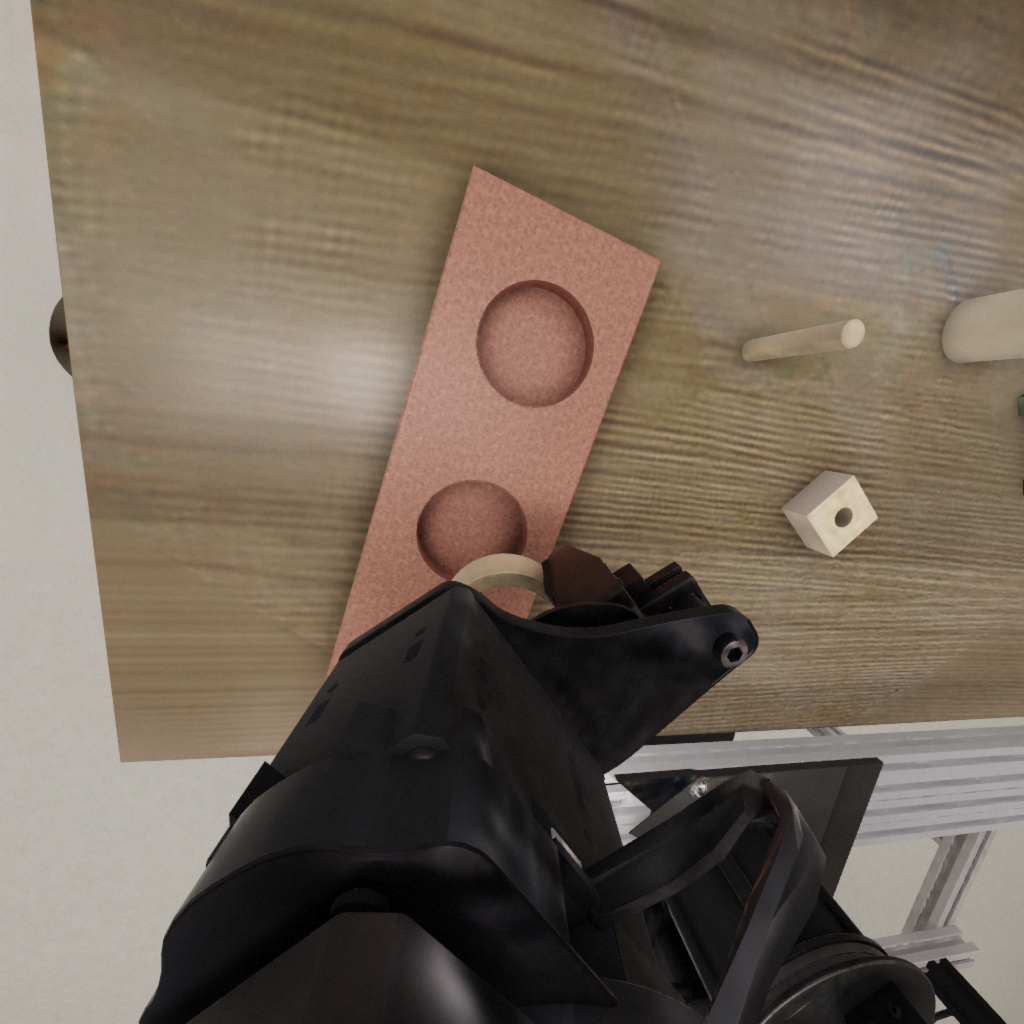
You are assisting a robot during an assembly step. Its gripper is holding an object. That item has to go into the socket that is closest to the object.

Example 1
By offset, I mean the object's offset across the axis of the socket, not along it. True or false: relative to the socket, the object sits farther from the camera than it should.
True

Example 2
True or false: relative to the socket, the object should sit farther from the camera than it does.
False

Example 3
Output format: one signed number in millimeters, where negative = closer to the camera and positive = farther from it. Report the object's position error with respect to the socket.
17.4

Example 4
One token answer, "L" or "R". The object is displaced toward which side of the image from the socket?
R

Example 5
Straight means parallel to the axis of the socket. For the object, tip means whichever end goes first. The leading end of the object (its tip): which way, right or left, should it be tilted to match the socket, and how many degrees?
Left, 7°

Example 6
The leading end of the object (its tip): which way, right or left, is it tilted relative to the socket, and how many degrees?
Right, 7°
